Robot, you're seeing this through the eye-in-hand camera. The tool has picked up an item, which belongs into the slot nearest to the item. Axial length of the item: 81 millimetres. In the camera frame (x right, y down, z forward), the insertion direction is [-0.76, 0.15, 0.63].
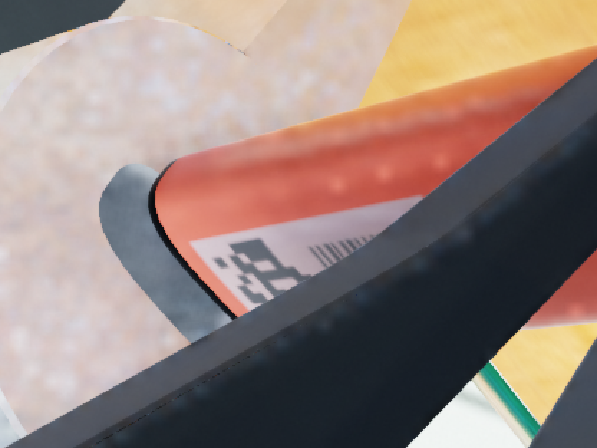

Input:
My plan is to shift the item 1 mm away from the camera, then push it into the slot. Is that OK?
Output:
No. That move goes the wrong way. Tilt the item's back end 8° away from the camera, pivoting on its leading end. Move the item 1 mm towards the camera. Then guide it straight in.

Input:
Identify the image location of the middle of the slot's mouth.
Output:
(185, 266)

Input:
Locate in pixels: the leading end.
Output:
(235, 257)

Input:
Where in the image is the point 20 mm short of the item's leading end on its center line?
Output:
(358, 235)

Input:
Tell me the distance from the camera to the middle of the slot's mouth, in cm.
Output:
17.6 cm

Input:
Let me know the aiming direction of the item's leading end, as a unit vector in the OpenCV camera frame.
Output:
[-0.67, 0.13, 0.73]

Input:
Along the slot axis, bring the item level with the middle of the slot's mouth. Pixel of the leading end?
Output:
(189, 266)

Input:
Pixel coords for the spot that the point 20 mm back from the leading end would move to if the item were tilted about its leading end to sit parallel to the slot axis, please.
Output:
(377, 231)

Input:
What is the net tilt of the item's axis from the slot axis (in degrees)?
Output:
8°
